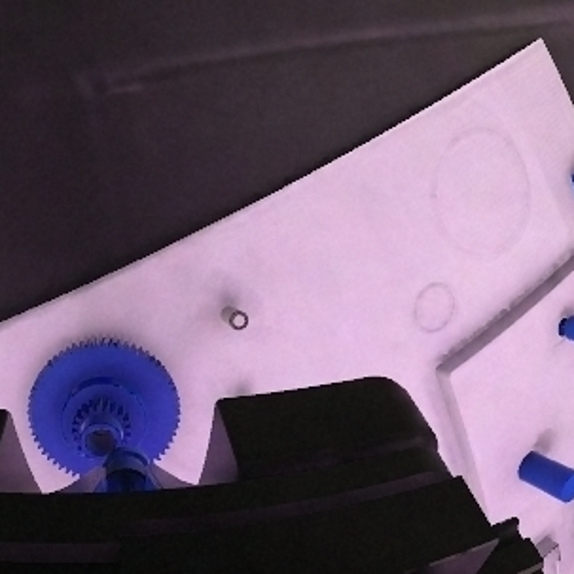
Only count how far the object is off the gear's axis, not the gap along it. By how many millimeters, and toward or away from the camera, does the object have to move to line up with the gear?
1.8 mm away from the camera.
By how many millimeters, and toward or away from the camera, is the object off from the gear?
1.8 mm toward the camera.
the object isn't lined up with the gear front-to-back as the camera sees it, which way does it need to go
back, away from the camera
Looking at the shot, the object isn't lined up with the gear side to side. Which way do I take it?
Left
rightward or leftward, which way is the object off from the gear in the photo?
rightward
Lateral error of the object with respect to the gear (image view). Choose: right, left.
Right
